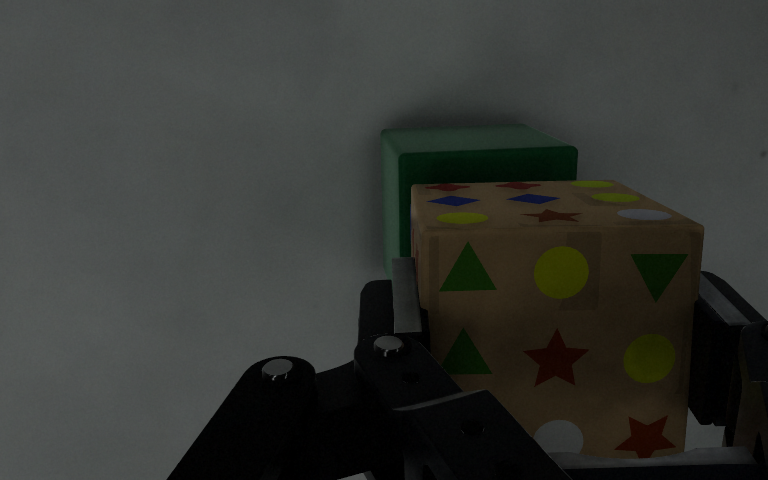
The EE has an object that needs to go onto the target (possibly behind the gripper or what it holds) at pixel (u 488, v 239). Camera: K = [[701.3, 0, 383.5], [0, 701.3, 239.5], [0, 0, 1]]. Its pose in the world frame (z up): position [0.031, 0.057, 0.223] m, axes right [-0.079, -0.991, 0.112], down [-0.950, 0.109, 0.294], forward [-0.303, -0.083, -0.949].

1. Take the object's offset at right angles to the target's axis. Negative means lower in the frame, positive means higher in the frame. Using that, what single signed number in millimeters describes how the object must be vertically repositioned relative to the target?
+8 mm

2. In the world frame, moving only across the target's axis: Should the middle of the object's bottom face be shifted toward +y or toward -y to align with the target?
+y

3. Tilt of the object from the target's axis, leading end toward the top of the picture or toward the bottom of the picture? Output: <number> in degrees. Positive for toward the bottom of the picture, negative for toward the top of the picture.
3.2

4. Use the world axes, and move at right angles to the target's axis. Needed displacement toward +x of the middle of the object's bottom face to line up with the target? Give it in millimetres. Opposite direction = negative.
9

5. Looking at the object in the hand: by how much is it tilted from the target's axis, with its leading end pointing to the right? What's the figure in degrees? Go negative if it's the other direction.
6.2

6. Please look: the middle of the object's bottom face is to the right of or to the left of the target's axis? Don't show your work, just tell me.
Right

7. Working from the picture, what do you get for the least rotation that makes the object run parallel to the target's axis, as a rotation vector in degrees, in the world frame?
[6, -4, 0]

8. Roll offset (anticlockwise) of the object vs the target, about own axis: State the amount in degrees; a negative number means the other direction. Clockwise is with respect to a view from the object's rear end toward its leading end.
-0.6

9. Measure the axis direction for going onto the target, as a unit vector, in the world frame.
[0.00, 0.00, -1.00]

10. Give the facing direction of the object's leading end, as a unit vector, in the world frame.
[-0.06, -0.10, -0.99]
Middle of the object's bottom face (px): (509, 279)
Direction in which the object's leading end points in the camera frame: [0.00, -0.24, 0.97]
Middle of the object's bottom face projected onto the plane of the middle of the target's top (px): (500, 267)
